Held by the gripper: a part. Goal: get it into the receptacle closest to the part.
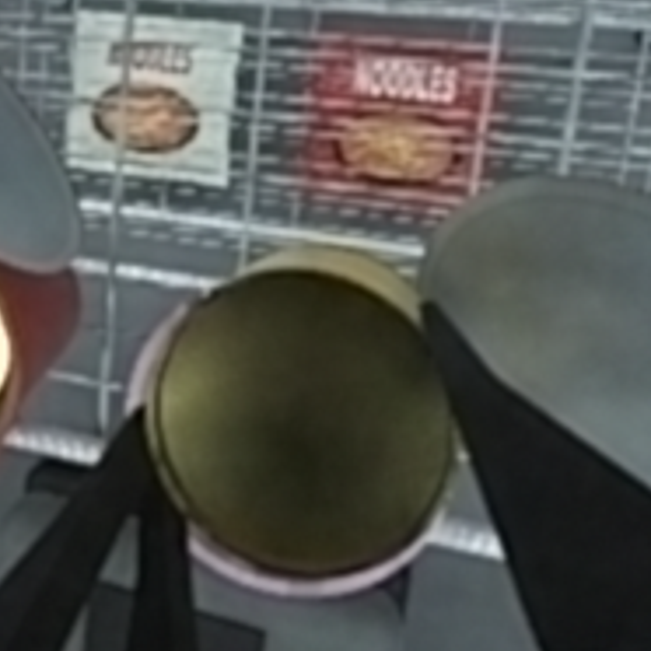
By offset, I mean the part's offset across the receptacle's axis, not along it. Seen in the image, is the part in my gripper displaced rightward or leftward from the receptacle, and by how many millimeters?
Rightward, 3 mm
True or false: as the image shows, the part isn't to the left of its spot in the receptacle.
True
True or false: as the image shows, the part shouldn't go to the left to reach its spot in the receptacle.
False
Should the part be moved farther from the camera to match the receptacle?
Yes
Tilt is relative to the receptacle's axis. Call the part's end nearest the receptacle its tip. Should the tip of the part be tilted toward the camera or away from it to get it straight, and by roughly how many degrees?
Toward the camera, 4°
